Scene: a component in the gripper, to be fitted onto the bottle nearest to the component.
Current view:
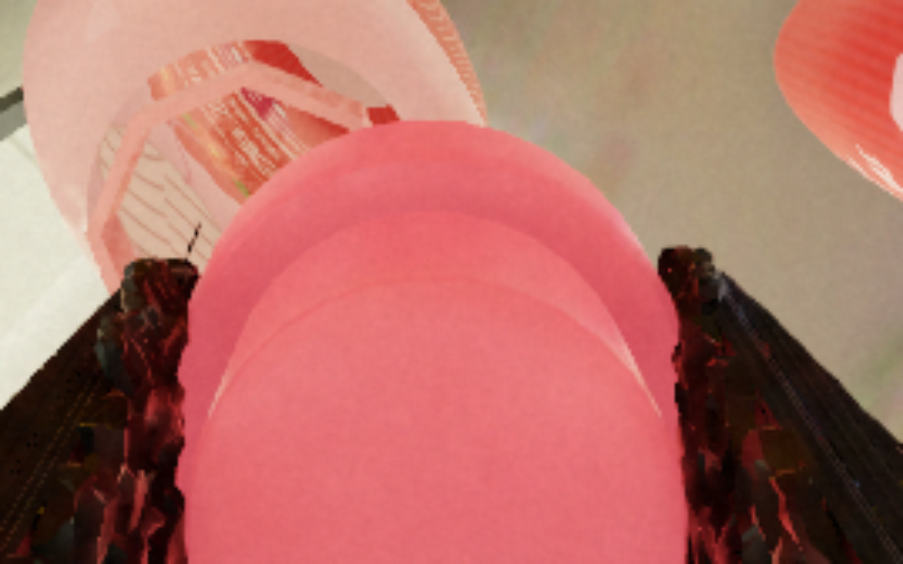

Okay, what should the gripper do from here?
Shift the component 16.6 mm left. Then slide it straight on.
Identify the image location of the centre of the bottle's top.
(246,232)
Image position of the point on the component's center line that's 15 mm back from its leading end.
(431,444)
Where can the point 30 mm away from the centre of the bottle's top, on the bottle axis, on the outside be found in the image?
(202,345)
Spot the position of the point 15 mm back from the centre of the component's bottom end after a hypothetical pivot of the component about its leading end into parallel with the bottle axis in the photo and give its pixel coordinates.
(435,449)
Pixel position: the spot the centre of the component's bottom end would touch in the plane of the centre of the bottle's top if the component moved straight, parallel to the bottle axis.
(420,261)
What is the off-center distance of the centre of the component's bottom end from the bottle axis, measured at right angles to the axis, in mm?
16.6
